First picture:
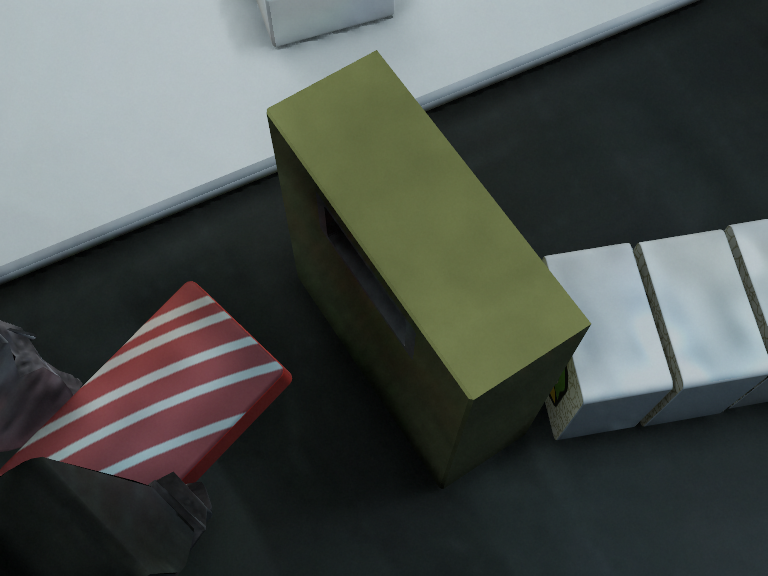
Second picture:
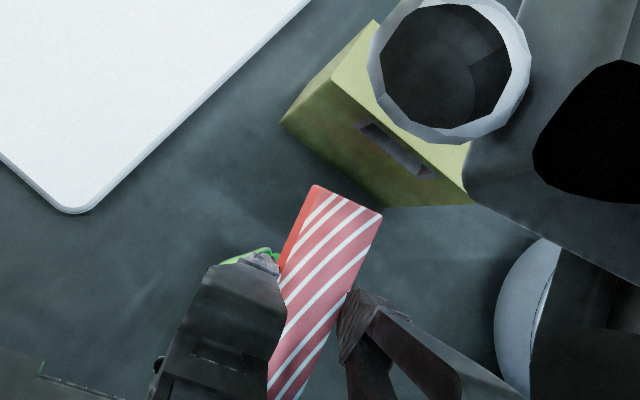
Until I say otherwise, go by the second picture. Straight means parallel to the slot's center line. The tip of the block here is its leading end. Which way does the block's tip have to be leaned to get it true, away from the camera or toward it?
Away
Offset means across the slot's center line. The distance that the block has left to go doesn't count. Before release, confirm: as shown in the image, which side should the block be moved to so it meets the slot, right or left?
Right
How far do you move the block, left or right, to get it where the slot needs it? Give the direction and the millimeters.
4 mm right
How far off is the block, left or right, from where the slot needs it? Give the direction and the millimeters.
4 mm left
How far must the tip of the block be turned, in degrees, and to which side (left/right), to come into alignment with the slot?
9 degrees, right
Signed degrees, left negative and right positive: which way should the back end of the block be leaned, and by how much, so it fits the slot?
-9°
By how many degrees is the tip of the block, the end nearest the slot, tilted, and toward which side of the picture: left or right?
9° to the left
